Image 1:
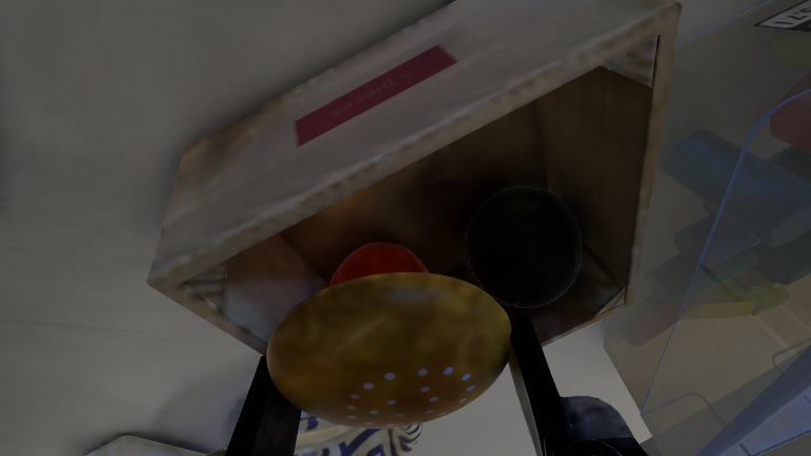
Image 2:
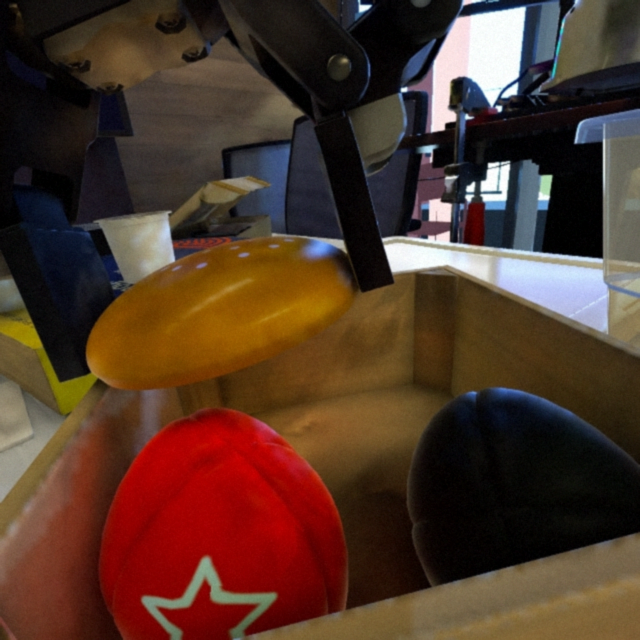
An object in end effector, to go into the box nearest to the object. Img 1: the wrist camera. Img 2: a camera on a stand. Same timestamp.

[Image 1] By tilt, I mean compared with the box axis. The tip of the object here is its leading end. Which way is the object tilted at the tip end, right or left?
Right
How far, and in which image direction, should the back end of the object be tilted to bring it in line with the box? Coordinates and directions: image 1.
10° to the right
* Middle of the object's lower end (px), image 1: (392, 343)
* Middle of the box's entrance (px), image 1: (470, 296)
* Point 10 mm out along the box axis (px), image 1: (483, 320)
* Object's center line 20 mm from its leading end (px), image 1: (398, 410)
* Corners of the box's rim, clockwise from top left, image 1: (174, 283), (657, 32), (626, 302), (383, 419)
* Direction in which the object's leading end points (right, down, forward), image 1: [-0.11, -0.68, 0.72]
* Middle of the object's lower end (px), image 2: (237, 319)
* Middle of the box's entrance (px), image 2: (346, 348)
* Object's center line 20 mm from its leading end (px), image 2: (211, 249)
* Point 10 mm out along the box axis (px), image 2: (344, 314)
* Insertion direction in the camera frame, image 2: [0.08, 0.92, 0.37]
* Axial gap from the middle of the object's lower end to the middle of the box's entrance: 9 mm
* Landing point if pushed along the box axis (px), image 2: (242, 348)
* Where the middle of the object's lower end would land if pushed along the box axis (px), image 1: (385, 319)
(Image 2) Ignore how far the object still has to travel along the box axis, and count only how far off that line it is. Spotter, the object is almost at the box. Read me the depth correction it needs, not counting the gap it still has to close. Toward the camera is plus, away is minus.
+8 mm
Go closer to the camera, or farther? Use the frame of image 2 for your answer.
Closer.
